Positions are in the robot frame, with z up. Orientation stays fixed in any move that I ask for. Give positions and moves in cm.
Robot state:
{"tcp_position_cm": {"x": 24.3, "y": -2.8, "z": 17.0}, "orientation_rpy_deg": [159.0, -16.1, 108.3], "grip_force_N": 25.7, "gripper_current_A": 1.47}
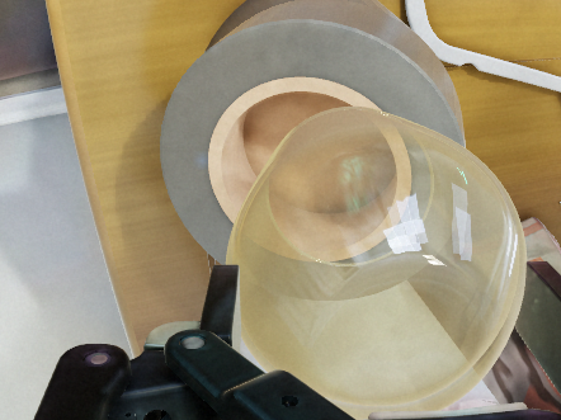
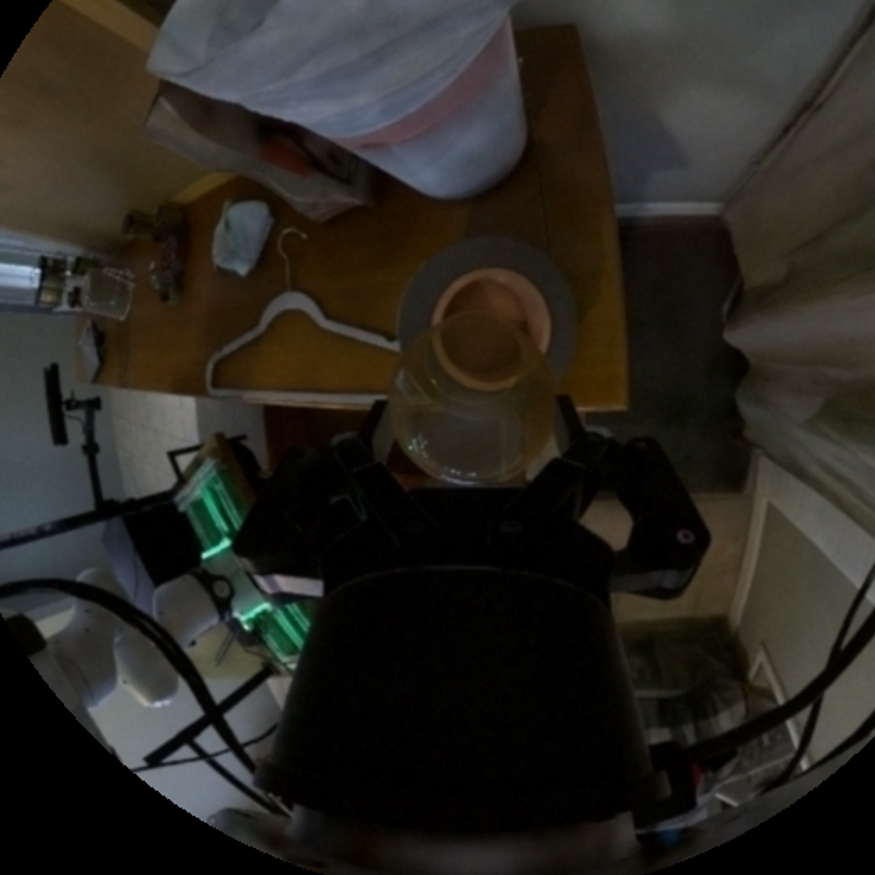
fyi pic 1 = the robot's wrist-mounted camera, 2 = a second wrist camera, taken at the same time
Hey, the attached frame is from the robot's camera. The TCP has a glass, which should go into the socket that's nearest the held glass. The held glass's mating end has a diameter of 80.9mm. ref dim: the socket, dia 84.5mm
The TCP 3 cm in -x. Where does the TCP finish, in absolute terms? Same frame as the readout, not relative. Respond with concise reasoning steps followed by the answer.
Now at {"x": 24.3, "y": -2.8, "z": 17.0}
Move by {"x": -3.0, "y": 0.0, "z": 0.0}
x: 24.3 - 3.0 = 21.3
y: -2.8 + 0.0 = -2.8
z: 17.0 + 0.0 = 17.0
Answer: {"x": 21.3, "y": -2.8, "z": 17.0}
